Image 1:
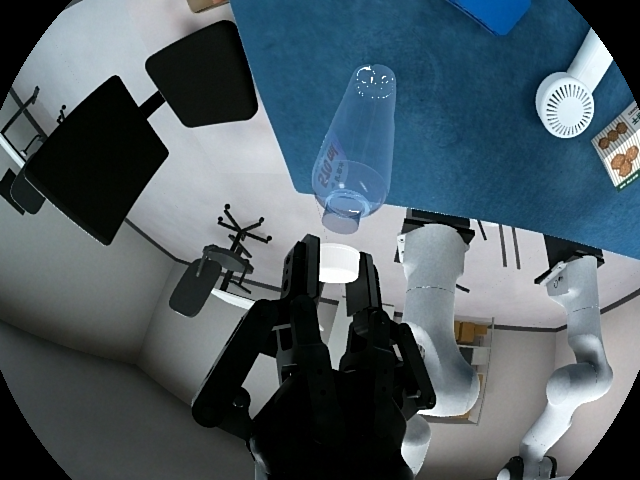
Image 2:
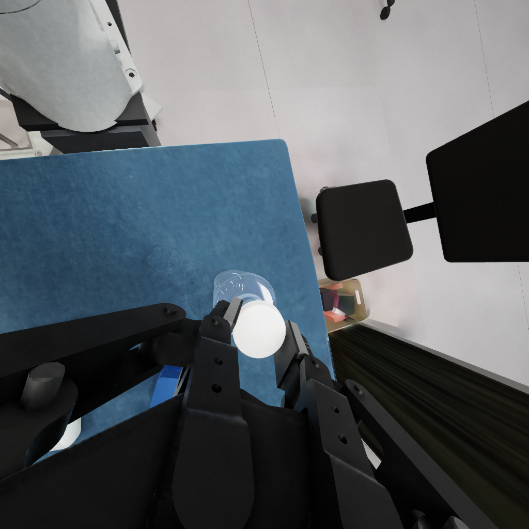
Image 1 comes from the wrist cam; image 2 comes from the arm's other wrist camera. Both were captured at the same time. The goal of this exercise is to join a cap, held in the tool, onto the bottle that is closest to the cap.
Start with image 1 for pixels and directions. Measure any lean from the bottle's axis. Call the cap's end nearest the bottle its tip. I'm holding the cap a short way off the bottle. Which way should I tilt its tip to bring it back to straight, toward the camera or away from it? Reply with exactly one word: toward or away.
away

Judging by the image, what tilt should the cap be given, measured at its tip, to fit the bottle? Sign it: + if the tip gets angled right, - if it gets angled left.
10°

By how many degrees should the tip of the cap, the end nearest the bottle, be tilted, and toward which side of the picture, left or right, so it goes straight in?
10° to the right

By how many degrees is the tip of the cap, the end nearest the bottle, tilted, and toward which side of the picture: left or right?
10° to the left
